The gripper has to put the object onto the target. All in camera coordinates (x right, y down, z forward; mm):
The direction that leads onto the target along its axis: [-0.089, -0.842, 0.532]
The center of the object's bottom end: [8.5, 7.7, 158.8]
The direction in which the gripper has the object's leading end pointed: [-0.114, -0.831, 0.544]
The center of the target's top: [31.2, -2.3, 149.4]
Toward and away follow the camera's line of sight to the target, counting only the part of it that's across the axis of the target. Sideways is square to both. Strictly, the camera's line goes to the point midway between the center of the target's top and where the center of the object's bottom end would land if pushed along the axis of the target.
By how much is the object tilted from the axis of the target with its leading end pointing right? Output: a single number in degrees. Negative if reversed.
-2
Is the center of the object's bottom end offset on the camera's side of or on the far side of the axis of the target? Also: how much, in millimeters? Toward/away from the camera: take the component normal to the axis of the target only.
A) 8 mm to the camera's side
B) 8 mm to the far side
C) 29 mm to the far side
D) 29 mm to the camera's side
B
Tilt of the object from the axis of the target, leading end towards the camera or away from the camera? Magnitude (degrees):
1° away
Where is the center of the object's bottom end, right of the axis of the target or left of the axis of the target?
left
